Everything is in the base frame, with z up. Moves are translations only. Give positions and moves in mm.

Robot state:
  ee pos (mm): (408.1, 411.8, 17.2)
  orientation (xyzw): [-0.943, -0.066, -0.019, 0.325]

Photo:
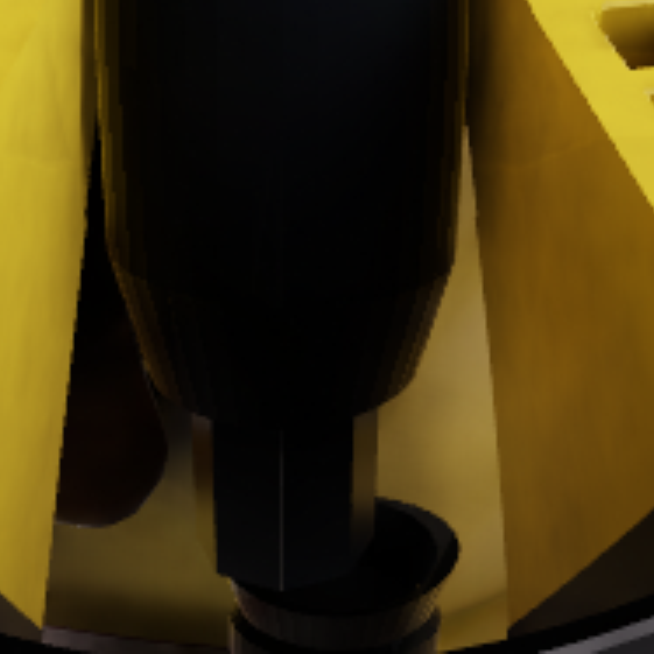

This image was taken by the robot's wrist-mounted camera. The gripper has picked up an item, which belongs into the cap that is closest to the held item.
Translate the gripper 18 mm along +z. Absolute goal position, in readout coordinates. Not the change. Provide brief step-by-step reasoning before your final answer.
Now at (408.1, 411.8, 17.2)
Move by (0.0, 0.0, 18.0)
x: 408.1 + 0.0 = 408.1
y: 411.8 + 0.0 = 411.8
z: 17.2 + 18.0 = 35.2
So: (408.1, 411.8, 35.2)
